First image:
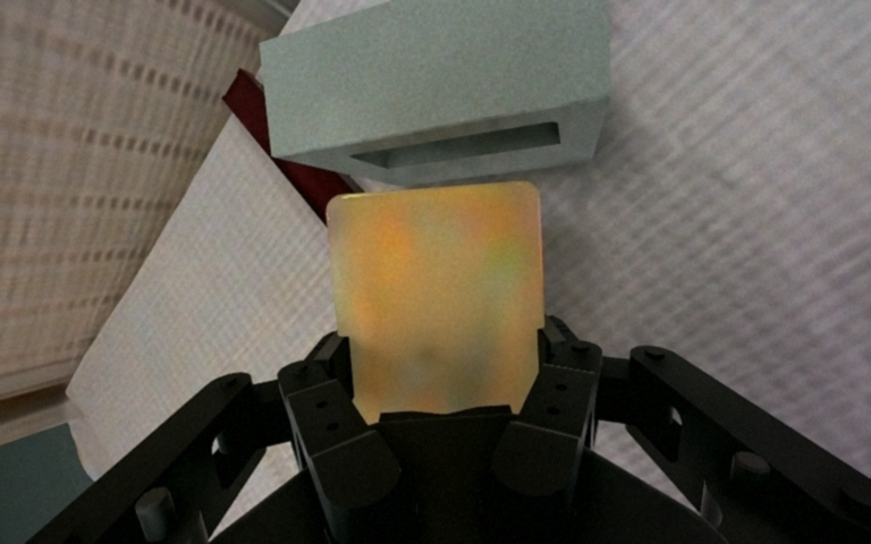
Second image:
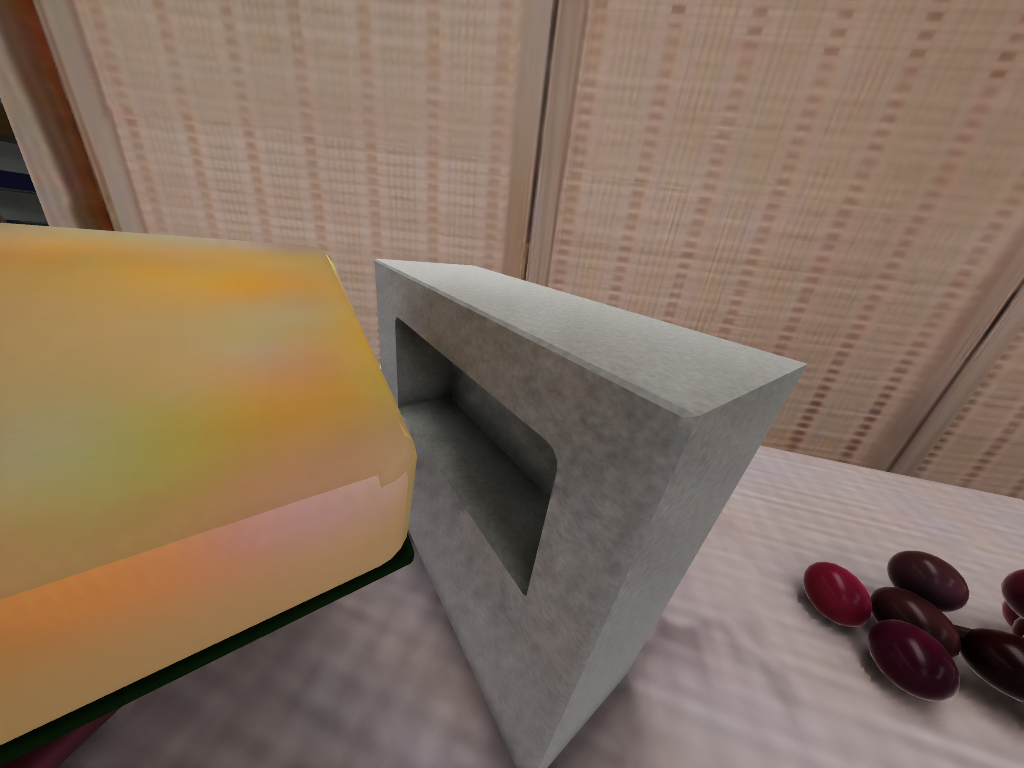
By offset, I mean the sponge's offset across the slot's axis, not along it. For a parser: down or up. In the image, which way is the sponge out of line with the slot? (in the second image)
up
